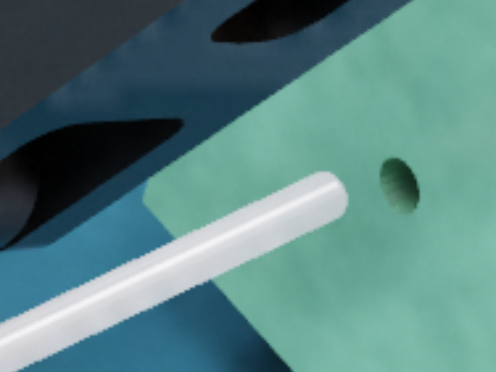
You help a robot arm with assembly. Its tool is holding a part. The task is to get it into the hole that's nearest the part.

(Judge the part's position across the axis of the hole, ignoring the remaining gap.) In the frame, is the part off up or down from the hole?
up
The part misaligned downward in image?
No
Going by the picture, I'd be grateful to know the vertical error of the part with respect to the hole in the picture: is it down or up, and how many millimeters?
Up, 1.5 mm
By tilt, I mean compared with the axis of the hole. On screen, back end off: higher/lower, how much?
Lower, 4°
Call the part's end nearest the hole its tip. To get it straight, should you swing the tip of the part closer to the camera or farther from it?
closer
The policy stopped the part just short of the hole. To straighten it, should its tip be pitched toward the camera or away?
Its tip should be pitched toward the camera.
